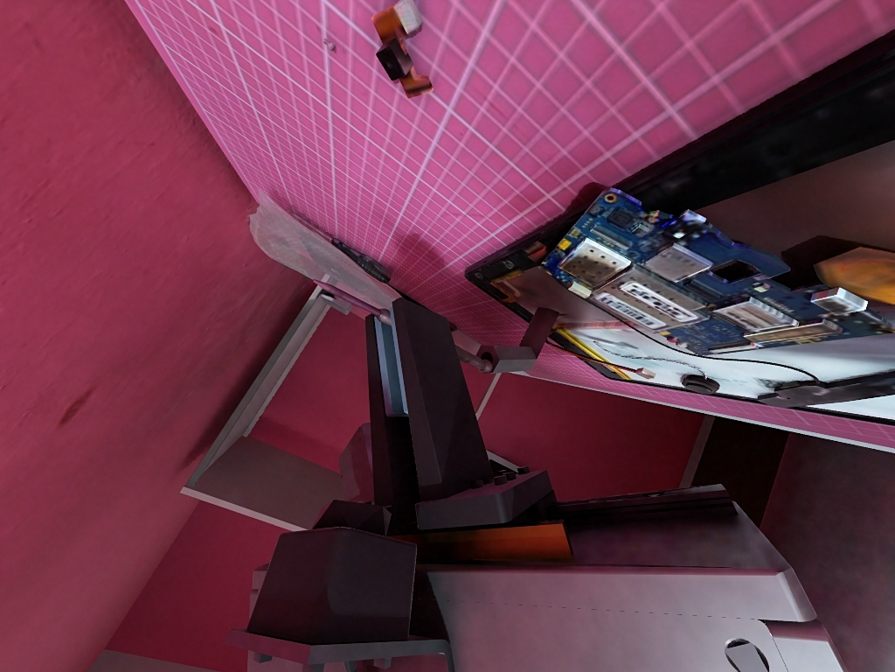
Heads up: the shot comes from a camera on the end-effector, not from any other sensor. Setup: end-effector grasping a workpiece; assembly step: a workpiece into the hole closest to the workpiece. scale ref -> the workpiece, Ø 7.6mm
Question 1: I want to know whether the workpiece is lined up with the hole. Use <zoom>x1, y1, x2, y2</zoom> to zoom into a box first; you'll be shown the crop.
<zoom>430, 310, 530, 410</zoom>
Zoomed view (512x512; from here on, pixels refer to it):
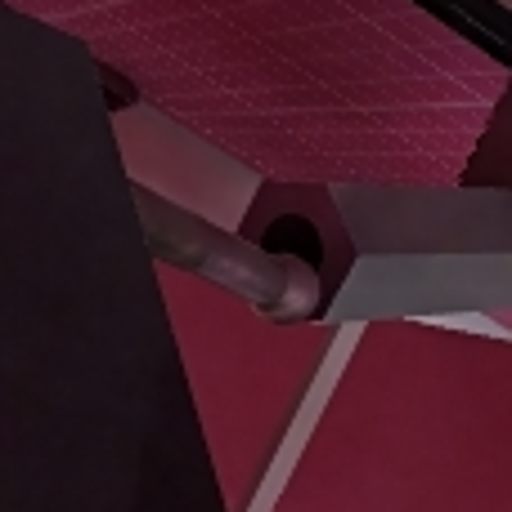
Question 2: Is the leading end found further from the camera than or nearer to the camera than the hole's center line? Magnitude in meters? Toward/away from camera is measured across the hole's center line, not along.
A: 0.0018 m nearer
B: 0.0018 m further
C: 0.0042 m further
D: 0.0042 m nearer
A
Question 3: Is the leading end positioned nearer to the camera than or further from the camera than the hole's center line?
Nearer
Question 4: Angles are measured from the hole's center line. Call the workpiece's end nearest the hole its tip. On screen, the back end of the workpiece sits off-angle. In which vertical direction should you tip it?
Down
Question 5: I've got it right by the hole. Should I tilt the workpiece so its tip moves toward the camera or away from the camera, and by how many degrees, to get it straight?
Tip toward the camera, 8°
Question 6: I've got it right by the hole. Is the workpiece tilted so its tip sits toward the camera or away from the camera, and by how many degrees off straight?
Tip away from the camera, 8°
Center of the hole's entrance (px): (291, 250)
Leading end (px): (292, 293)
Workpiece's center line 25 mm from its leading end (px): (172, 233)
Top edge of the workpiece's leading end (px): (294, 260)
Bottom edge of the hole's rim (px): (293, 288)
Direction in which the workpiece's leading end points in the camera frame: [0.57, 0.31, 0.76]
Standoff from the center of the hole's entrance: 0.0028 m
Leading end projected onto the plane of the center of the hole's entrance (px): (306, 292)
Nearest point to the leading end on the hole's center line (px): (276, 251)
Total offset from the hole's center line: 0.0051 m
